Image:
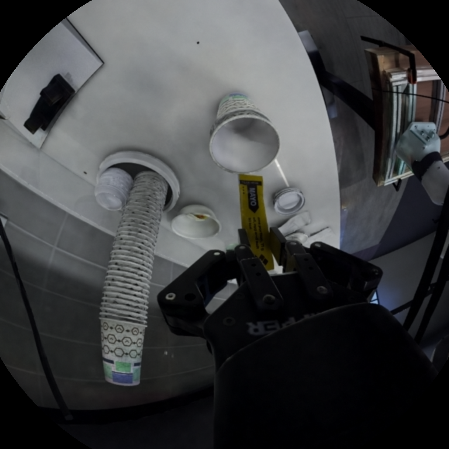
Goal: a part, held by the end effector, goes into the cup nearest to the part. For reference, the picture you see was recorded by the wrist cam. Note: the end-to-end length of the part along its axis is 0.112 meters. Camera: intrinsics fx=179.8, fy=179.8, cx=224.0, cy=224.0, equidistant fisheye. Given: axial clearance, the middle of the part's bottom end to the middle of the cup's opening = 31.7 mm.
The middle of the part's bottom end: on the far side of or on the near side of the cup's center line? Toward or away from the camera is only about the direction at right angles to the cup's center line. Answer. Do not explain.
Far side
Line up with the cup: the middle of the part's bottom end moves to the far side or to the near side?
Near side
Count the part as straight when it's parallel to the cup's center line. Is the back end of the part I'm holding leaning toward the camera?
No.
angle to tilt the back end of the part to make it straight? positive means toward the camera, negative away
+8°
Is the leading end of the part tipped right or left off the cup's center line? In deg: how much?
Right, 3°
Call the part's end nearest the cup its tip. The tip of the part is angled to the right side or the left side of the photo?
It is angled to the right side.
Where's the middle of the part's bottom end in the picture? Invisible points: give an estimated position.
(250, 174)
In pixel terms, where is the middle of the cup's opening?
(245, 148)
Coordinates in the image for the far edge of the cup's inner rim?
(250, 172)
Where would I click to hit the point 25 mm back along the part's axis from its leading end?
(252, 192)
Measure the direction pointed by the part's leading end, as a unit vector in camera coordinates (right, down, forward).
[-0.03, -0.92, 0.39]
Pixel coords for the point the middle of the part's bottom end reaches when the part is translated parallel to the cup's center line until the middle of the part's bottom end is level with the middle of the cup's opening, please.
(246, 158)
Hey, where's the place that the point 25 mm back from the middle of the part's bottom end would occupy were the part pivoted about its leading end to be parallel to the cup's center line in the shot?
(253, 190)
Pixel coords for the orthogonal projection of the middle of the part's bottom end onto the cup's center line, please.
(249, 164)
